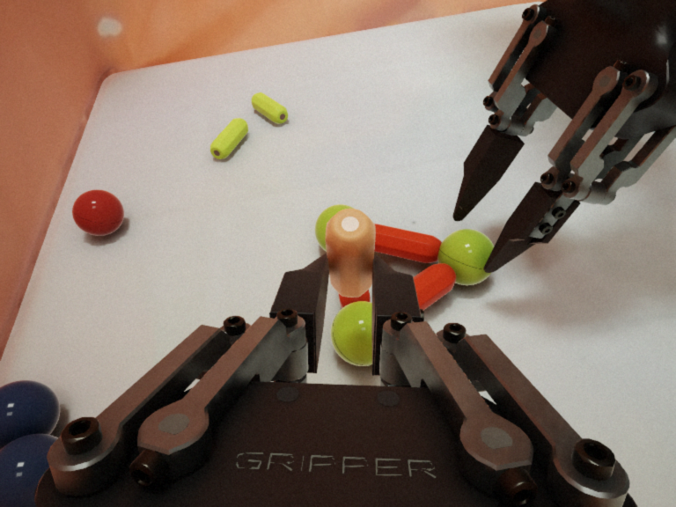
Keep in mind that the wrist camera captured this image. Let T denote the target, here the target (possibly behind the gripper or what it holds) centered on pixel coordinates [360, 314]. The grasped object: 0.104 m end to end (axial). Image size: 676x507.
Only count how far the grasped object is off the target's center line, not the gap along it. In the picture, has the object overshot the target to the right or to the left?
It has overshot to the left.
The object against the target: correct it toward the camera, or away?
away
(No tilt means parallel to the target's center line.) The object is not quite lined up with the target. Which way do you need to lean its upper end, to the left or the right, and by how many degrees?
To the left, 2°
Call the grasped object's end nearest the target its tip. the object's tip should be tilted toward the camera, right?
yes
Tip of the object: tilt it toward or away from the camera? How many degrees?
Toward, 17°
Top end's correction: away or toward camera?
away
